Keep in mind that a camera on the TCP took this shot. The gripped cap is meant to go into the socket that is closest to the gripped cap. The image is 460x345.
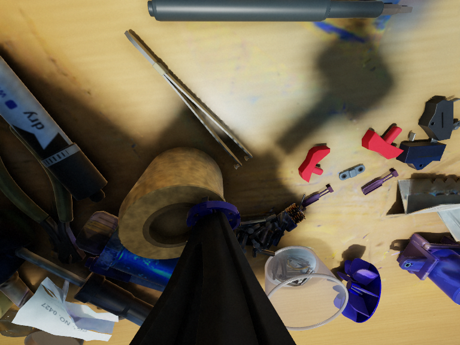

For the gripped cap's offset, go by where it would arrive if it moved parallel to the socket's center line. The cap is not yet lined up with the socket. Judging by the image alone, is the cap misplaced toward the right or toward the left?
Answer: Toward the right
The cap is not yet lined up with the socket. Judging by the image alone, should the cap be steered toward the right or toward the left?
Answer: Toward the left
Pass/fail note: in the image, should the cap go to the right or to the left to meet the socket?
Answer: To the left
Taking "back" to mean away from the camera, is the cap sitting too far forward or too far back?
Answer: too far forward
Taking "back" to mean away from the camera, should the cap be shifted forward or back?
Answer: back
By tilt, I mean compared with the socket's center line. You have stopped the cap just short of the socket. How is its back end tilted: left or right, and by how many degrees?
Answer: Left, 15°
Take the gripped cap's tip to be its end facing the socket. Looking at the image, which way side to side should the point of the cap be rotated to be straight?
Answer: Left
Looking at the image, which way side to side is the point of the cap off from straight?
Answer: Right
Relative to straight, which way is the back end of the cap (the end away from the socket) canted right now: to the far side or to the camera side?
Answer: Far side
